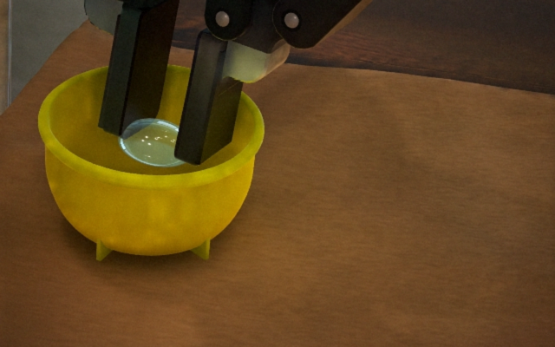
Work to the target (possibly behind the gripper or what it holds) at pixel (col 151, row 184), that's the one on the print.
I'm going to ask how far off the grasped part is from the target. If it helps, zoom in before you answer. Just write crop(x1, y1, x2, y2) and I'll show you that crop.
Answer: crop(100, 120, 210, 230)
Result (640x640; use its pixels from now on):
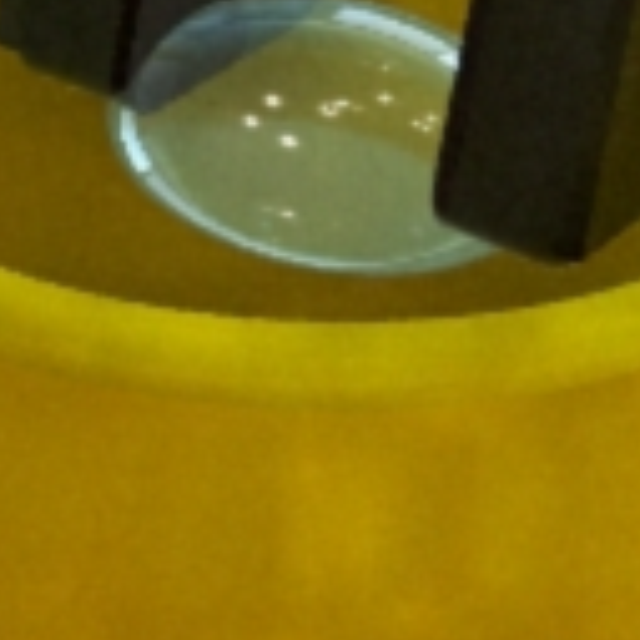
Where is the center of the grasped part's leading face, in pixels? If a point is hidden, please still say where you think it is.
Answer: (319,191)
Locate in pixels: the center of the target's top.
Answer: (298,374)
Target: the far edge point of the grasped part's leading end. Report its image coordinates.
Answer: (322,91)
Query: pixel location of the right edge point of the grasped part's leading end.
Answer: (533,225)
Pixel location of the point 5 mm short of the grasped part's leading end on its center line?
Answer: (337,96)
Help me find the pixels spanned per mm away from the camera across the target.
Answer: 11.7
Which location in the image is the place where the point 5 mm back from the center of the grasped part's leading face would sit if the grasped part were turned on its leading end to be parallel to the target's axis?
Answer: (324,99)
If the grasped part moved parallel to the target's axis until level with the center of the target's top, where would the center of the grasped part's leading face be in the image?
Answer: (310,367)
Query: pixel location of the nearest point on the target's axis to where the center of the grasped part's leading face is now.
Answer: (308,198)
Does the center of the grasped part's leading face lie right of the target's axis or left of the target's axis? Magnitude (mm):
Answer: right, 1 mm
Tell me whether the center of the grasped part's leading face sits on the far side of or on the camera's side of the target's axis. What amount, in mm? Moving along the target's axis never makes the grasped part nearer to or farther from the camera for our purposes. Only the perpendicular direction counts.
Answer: far side, 1 mm
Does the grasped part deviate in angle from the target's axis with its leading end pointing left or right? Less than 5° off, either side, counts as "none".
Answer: left
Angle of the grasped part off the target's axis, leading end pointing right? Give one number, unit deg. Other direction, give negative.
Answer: -6.9
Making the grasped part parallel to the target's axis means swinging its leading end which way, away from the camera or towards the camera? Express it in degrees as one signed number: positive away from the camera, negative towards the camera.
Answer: 4.5
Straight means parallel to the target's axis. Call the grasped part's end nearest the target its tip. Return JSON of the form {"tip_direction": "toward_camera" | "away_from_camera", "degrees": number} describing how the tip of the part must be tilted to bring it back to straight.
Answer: {"tip_direction": "away_from_camera", "degrees": 4.5}
